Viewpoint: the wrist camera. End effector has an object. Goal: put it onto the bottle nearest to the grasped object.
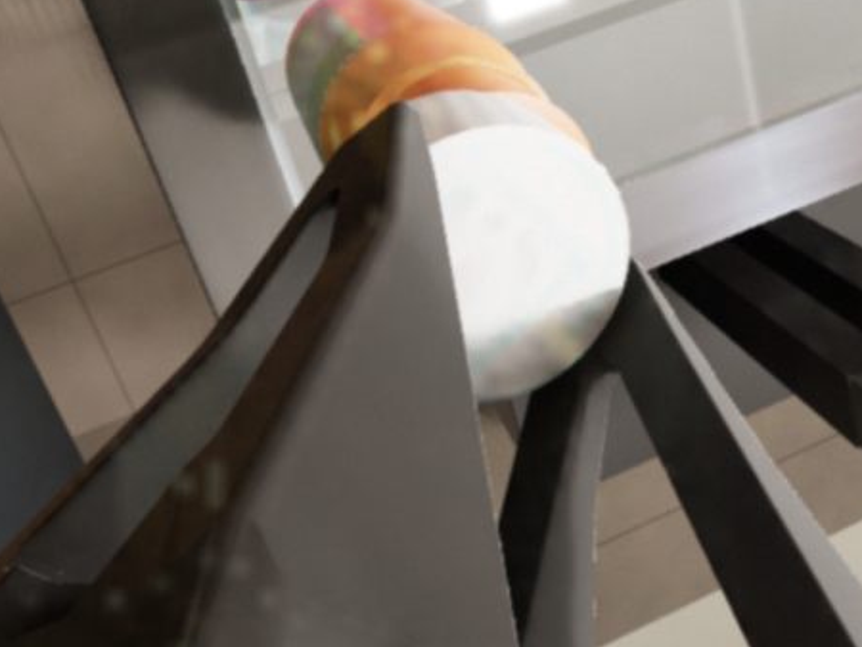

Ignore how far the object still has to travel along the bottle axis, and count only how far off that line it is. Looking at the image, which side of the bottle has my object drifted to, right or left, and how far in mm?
Left, 12 mm
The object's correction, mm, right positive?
12 mm
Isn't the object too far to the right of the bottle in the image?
No
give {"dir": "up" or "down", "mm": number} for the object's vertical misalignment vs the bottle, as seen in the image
{"dir": "up", "mm": 3}
